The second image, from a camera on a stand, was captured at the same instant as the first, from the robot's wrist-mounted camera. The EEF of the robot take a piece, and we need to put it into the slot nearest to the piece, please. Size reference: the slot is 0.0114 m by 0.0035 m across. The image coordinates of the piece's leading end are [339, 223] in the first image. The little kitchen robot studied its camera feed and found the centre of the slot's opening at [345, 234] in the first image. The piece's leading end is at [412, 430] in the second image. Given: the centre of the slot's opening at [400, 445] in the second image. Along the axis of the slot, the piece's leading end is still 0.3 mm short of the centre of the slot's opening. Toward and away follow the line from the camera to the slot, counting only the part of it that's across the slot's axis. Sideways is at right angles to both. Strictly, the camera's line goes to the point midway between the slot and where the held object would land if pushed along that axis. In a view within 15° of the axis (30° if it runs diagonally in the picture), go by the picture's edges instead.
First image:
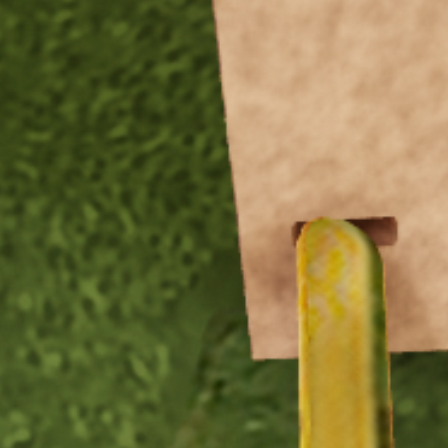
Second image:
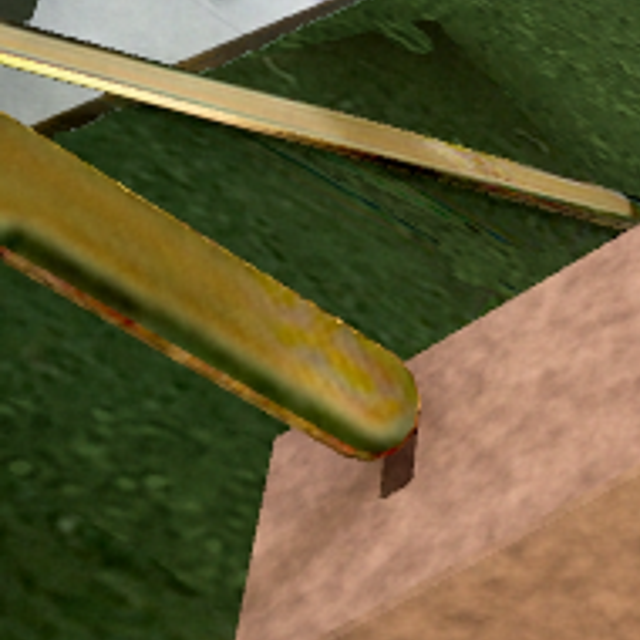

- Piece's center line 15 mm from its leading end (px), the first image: [343, 335]
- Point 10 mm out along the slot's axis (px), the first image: [349, 290]
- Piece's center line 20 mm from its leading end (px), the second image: [194, 300]
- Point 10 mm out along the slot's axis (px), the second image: [314, 370]
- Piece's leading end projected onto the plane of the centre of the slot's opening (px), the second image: [415, 432]
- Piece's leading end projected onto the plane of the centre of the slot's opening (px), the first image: [339, 221]
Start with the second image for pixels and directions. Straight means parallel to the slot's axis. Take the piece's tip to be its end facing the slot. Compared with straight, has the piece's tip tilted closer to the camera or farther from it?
Closer to the camera.
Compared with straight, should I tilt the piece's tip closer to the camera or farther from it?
Farther from the camera.
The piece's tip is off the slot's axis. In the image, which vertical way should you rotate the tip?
Down
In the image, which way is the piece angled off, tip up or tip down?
Tip up
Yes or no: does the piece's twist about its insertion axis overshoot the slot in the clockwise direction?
Yes
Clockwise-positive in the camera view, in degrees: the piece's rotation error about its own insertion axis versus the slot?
27°
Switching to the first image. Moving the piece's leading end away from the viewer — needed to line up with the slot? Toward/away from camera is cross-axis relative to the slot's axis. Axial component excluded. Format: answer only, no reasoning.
Yes
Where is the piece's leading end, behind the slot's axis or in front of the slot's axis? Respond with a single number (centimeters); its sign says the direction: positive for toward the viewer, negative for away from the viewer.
0.15
